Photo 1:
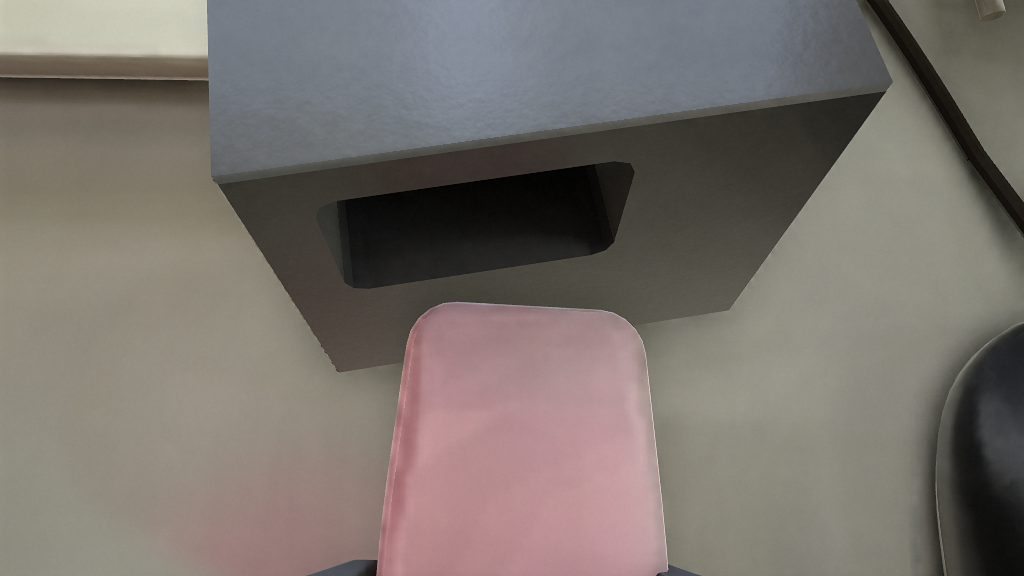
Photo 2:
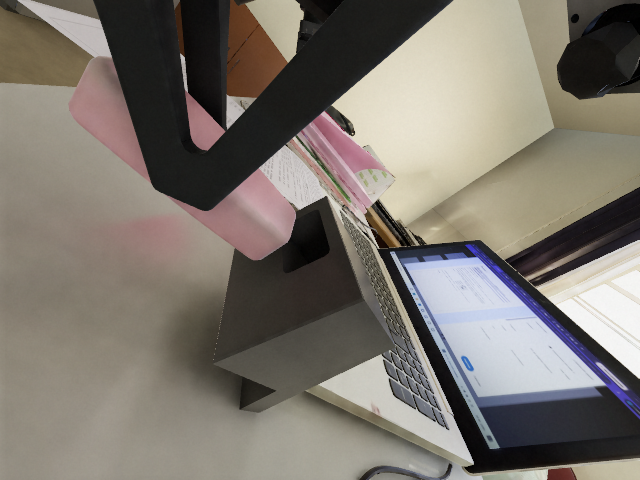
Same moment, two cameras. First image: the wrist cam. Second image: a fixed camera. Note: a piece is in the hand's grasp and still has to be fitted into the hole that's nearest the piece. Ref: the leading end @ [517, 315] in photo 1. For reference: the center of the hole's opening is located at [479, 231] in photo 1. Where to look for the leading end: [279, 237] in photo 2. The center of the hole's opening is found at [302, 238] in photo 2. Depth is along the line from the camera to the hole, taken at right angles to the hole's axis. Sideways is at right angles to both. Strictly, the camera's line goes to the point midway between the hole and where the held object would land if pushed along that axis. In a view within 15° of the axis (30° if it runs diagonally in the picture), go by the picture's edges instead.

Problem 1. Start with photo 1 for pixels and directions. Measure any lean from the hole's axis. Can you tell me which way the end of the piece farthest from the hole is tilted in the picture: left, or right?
Left
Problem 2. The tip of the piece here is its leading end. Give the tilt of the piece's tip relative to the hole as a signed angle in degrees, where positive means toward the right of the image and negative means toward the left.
+11°
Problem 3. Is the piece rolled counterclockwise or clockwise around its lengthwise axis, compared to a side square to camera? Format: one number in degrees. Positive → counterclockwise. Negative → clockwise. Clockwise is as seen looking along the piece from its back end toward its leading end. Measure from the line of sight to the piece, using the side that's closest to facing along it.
-9
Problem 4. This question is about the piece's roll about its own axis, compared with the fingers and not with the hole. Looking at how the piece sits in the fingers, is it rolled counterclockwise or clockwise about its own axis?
clockwise
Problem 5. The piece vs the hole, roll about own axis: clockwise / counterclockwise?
clockwise
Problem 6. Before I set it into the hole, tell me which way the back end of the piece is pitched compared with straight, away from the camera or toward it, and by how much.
Away from the camera by 10°
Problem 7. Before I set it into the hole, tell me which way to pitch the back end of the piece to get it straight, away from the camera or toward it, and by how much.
Toward the camera by 10°
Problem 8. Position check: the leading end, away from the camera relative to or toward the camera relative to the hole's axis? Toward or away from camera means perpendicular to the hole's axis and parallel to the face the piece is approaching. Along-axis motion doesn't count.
away
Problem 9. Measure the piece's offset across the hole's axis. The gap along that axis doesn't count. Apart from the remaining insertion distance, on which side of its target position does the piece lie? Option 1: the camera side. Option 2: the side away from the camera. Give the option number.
2
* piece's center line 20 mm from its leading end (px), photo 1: [515, 521]
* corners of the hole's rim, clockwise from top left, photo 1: [308, 204], [639, 157], [611, 251], [348, 291]
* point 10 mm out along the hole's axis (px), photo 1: [496, 326]
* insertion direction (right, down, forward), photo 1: [-0.17, -0.91, 0.39]
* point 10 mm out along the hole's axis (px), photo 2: [289, 220]
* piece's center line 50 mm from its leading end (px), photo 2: [152, 117]
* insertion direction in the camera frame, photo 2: [0.44, 0.64, 0.63]
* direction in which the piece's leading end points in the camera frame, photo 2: [0.62, 0.65, 0.44]
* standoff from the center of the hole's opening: 7.0 mm
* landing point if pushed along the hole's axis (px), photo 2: [289, 249]
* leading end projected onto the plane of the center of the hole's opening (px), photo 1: [505, 254]
